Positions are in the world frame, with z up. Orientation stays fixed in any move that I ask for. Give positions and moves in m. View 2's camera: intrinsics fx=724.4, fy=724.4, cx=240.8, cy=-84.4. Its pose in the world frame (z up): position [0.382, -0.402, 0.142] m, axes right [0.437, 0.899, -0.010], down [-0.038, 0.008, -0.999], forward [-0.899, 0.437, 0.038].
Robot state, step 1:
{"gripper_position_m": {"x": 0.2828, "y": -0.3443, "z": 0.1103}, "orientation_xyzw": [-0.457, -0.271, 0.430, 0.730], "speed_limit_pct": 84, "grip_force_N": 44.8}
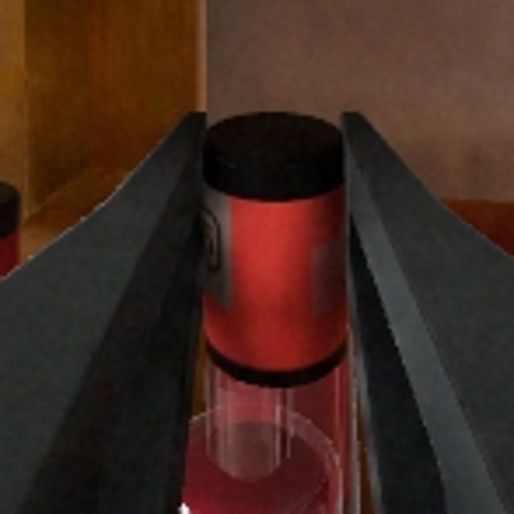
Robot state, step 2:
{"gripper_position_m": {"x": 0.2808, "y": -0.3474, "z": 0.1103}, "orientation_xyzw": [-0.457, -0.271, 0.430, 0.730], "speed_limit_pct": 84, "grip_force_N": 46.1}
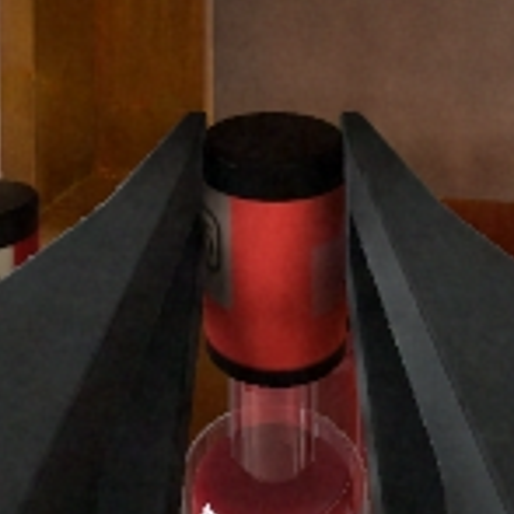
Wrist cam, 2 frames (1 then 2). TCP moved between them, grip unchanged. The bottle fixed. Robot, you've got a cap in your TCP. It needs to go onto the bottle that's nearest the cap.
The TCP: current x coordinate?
0.2808
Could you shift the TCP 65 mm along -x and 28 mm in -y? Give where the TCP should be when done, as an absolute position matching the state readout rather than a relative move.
{"x": 0.2158, "y": -0.3754, "z": 0.1103}
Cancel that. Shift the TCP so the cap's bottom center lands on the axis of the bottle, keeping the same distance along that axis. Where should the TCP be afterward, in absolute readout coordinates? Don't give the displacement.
{"x": 0.2808, "y": -0.3480, "z": 0.1103}
